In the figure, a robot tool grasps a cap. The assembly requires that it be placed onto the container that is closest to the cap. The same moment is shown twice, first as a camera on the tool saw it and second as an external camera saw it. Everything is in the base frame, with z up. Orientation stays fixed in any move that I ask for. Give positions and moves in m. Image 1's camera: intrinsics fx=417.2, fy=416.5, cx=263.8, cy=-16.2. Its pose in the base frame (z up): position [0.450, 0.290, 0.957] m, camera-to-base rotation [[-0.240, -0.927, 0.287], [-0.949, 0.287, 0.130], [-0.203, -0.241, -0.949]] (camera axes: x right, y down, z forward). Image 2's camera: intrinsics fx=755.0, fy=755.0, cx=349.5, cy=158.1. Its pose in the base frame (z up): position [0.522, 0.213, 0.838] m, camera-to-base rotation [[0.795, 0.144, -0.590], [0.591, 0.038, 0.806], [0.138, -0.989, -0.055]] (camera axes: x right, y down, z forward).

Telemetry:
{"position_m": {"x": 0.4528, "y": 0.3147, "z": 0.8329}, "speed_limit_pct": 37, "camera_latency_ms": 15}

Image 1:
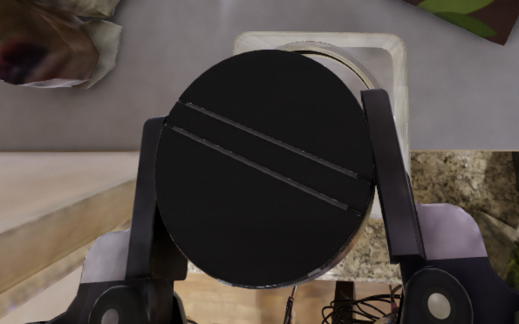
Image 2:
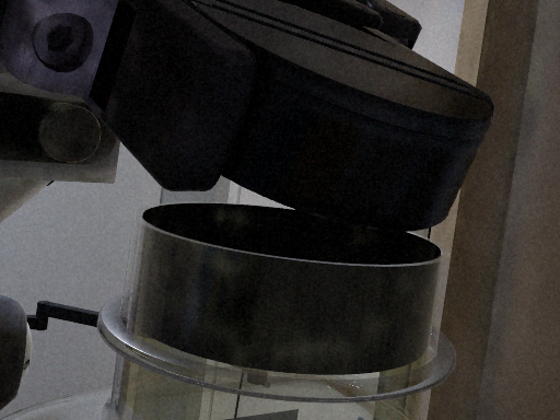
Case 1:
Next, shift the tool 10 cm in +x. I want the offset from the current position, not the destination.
{"x": 0.1000, "y": 0.0000, "z": 0.0000}
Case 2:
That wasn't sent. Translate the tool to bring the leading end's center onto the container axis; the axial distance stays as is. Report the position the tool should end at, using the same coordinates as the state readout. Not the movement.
{"x": 0.4608, "y": 0.3054, "z": 0.8329}
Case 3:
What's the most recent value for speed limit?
37%
